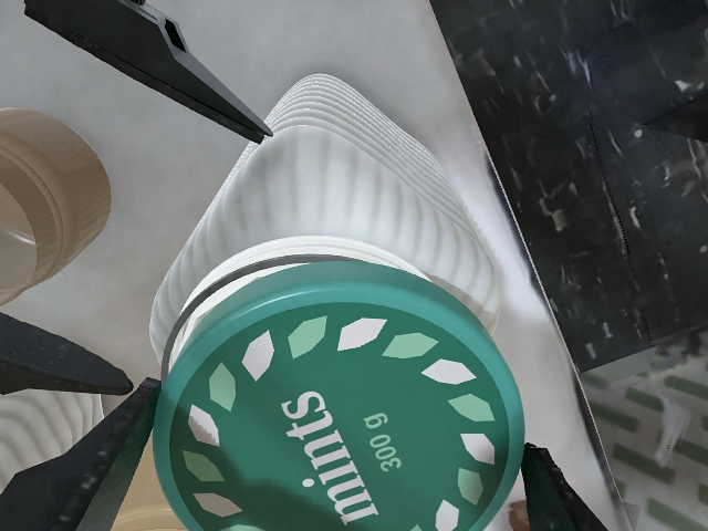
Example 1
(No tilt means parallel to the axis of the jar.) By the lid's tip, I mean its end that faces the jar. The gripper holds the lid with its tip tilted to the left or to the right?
The tip is tilted to the left.

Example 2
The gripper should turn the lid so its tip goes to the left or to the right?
So the tip goes to the right.

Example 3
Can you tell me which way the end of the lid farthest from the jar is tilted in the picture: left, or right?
Right

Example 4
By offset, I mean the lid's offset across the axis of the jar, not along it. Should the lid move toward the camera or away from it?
away

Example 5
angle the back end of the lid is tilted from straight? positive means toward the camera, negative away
+7°

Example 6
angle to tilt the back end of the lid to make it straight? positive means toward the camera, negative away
-7°

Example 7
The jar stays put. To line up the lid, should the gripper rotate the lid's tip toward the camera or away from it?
Rotate the tip 7° toward the camera.

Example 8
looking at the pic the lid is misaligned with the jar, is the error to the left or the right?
to the right
